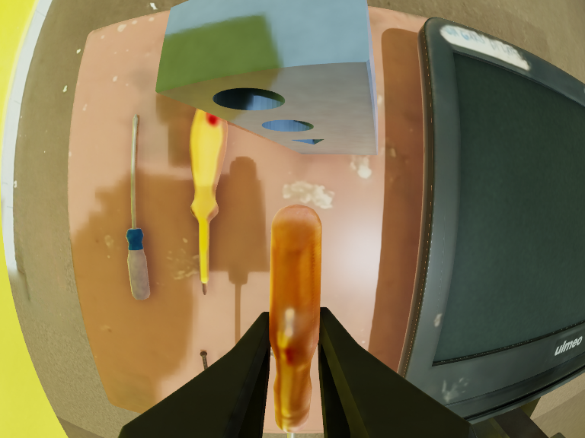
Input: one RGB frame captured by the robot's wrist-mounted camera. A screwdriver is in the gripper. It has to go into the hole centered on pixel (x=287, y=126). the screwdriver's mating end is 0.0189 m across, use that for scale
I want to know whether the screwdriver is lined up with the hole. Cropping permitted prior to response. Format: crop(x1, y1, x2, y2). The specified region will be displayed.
crop(180, 50, 540, 410)
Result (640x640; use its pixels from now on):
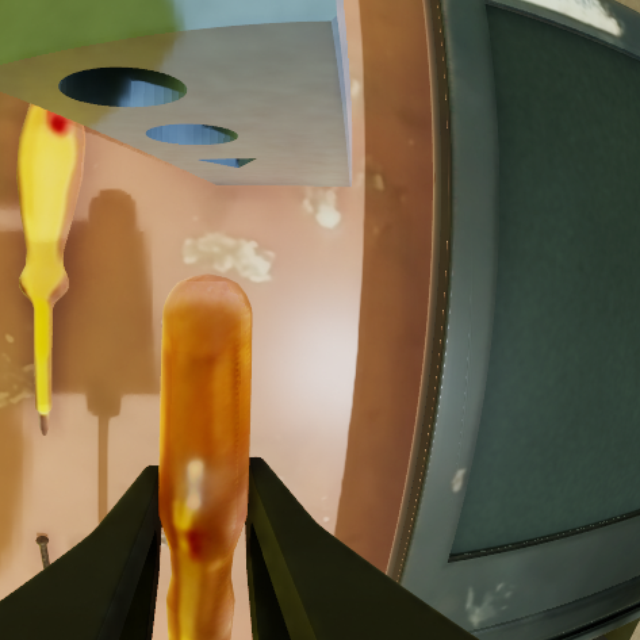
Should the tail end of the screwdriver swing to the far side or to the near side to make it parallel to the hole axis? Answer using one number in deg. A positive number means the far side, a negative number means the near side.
8
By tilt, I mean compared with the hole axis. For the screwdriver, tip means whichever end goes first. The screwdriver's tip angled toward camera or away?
away
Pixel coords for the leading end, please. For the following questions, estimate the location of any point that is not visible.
(208, 273)
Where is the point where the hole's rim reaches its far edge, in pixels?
(192, 144)
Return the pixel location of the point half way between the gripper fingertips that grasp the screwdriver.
(203, 481)
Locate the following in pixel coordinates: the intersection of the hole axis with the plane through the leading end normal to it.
(187, 270)
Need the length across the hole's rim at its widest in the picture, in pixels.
92 px
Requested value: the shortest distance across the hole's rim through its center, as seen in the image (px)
21 px
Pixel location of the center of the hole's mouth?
(191, 135)
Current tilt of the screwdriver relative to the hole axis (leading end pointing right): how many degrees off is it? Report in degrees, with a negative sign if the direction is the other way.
0
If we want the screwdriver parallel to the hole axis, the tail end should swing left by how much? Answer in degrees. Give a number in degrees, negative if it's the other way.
0
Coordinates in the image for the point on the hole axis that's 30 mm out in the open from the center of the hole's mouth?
(188, 258)
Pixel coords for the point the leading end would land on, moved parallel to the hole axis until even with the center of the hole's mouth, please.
(212, 120)
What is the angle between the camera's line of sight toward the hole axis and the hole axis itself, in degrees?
77°
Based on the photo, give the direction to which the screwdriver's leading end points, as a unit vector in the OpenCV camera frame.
[0.02, -1.00, 0.03]
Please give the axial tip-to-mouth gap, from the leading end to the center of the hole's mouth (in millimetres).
33 mm
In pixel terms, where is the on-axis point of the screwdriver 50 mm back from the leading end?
(203, 502)
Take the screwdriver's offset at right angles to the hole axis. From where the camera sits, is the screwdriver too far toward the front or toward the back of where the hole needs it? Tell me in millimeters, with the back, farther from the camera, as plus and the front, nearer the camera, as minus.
-15 mm
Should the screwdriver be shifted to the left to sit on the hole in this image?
Yes
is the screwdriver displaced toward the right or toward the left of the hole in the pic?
toward the right
